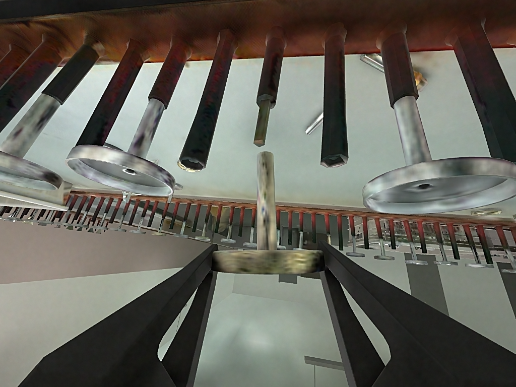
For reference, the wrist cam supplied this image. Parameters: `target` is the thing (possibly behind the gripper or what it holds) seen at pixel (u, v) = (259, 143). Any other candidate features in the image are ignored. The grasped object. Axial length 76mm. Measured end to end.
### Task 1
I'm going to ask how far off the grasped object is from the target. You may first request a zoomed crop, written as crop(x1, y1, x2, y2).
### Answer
crop(210, 120, 310, 220)
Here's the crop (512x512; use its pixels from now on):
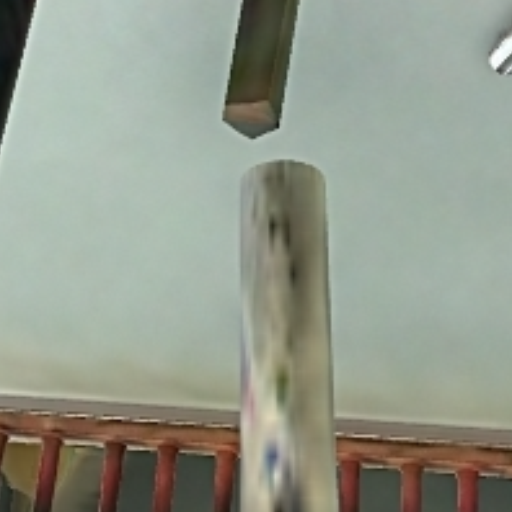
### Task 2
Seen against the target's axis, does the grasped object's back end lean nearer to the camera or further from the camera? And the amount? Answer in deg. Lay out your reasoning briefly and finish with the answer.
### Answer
Leading end at x=282, y=184
30 mm back along its center line: x=286, y=380
If it were straight, that would be at x=261, y=377
The difference has a component of 1.0 px further from the camera
At about 2.58 px/mm, that's 1.0 / 2.58 = 0.4 mm
Its back end leans asin(0.4 / 30) = 1° that way, so its leading end points nearer to the camera
=> 1 degree further
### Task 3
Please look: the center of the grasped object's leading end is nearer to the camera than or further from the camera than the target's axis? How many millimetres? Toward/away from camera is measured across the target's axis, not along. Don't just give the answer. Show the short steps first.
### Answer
Leading end at x=282, y=184, target at x=251, y=122
Gap along the axis ≈ 6.7 mm
Pushed straight on, it lands at x=286, y=144
Its miss has a component of 18.3 px further from the camera
Scale that way ≈ 4.16 px/mm
Offset = 18.3 / 4.16 = 4.4 mm
=> 4.4 mm further
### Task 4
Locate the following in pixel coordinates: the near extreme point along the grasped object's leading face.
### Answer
x=286, y=160
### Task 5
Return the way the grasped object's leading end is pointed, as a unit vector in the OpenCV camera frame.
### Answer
[0.00, -0.95, 0.33]
